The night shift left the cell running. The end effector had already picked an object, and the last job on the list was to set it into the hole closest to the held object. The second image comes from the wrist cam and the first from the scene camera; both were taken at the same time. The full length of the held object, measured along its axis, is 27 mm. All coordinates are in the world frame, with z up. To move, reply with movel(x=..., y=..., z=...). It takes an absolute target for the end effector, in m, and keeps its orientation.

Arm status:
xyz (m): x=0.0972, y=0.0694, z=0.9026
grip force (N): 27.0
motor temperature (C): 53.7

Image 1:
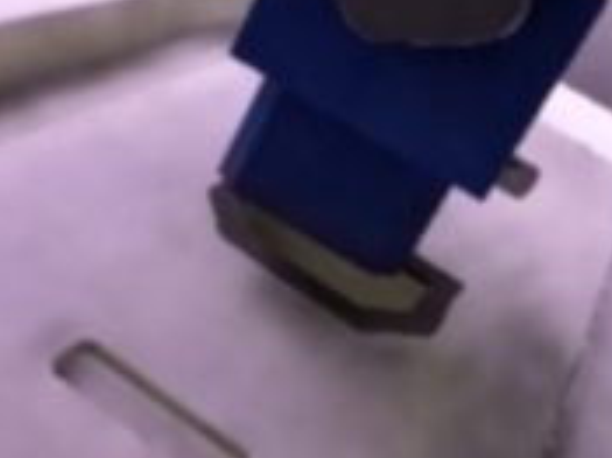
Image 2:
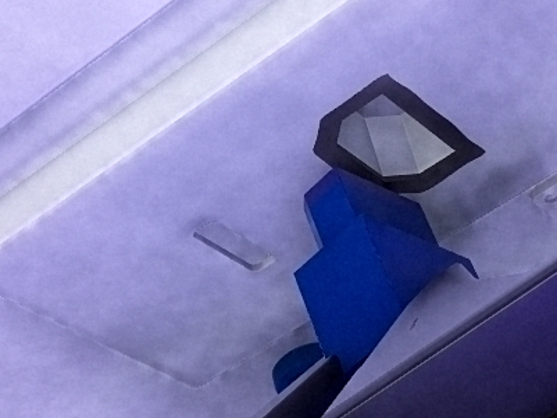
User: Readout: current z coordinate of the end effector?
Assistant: 0.9026 m
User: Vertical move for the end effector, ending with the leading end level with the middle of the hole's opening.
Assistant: movel(x=0.0972, y=0.0694, z=0.8965)
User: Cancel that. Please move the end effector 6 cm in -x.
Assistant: movel(x=0.0372, y=0.0694, z=0.9026)
